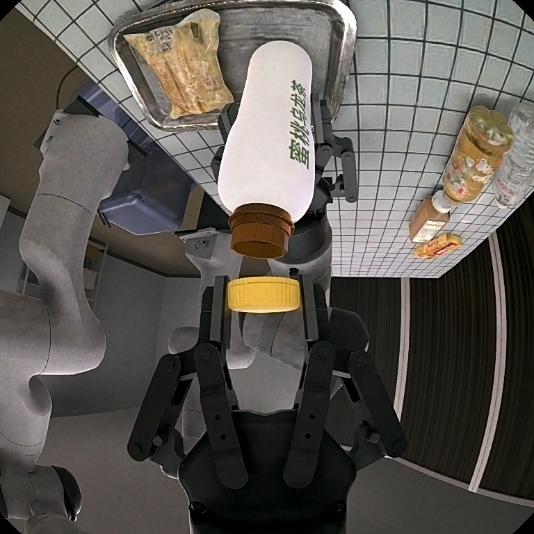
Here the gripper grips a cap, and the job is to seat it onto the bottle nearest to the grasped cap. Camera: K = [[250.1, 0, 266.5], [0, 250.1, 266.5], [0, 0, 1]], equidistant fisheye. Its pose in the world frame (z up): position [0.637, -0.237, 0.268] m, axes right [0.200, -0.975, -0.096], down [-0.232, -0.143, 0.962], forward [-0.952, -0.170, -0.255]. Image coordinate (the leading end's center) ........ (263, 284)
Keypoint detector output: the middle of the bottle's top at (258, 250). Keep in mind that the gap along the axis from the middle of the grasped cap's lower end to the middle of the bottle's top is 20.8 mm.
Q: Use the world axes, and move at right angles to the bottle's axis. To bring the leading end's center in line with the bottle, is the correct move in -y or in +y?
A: +y
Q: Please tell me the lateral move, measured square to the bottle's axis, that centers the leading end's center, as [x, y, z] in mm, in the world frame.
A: [-4.8, 4.4, 0.0]
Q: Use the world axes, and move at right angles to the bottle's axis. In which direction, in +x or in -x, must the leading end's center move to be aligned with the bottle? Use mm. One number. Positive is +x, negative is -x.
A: -4.8
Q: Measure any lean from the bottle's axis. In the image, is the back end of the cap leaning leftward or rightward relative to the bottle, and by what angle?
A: Rightward, 6.3°
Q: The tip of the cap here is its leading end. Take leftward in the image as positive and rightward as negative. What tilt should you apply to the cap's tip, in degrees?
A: -6.3°
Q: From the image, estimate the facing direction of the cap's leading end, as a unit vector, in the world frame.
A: [-0.04, 0.11, -0.99]
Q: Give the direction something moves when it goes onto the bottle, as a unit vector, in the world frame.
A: [0.00, 0.00, -1.00]
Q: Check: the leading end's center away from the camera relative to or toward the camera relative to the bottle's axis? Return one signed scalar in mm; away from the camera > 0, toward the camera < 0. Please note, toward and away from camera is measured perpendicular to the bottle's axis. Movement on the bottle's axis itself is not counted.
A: -4.0
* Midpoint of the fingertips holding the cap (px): (263, 290)
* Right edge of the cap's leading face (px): (299, 284)
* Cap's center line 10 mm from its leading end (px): (263, 302)
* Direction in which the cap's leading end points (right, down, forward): [-0.02, -0.96, 0.27]
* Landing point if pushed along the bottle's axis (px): (267, 249)
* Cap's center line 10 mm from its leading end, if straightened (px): (261, 302)
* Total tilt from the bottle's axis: 6.5°
